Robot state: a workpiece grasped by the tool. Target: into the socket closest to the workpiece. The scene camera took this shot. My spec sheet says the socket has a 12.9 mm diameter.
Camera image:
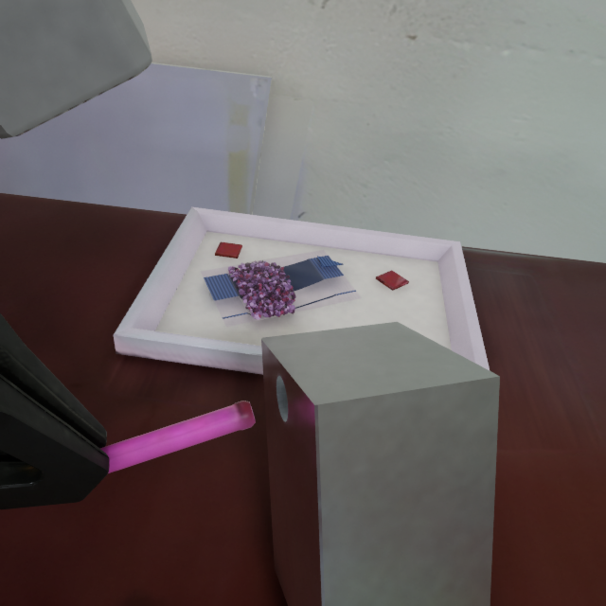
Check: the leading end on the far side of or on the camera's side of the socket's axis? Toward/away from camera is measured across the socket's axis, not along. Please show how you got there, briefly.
Leading end at (252, 412), socket at (282, 398)
Gap along the axis ≈ 8.2 mm
Pushed straight in, it lands at (280, 407)
Its miss has a component of 2.4 px away from the camera
Scale that way ≈ 0.74 px/mm
Offset = 2.4 / 0.74 = 3.2 mm
Final answer: far side
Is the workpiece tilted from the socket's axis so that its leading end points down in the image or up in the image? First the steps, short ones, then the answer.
Leading end at (252, 412)
30 mm back along its center line: (148, 446)
If it were straight, that would be at (142, 429)
The difference has a component of 18.5 px down in the image
At about 3.75 px/mm, that's 18.5 / 3.75 = 4.9 mm
Its rear end leans asin(4.9 / 30) = 9° that way, so its leading end points up in the image
Final answer: up
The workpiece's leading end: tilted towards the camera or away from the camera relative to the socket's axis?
towards
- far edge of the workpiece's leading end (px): (252, 411)
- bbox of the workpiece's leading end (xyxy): [248, 398, 256, 425]
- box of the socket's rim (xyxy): [276, 375, 288, 421]
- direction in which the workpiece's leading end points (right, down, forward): [0.95, -0.29, 0.11]
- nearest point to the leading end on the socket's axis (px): (253, 402)
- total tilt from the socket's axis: 14°
